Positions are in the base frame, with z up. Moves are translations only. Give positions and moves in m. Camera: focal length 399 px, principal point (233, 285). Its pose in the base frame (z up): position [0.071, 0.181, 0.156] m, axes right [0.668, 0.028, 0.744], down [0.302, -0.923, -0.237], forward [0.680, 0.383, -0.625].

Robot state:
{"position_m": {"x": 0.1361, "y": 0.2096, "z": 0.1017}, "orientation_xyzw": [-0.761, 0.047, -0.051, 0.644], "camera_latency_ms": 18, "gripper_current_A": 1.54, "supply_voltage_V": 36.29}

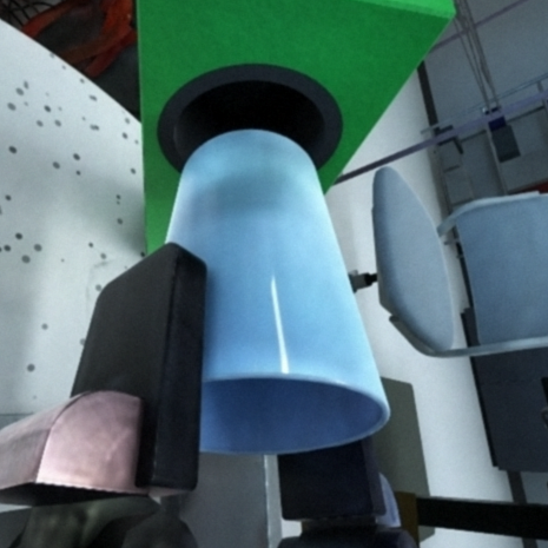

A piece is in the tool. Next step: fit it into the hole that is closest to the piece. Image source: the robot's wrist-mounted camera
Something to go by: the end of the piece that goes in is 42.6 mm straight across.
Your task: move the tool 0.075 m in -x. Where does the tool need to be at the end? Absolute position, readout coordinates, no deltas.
{"x": 0.0611, "y": 0.2096, "z": 0.1017}

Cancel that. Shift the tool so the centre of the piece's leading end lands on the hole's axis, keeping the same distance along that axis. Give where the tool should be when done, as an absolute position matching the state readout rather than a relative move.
{"x": 0.1370, "y": 0.2096, "z": 0.1017}
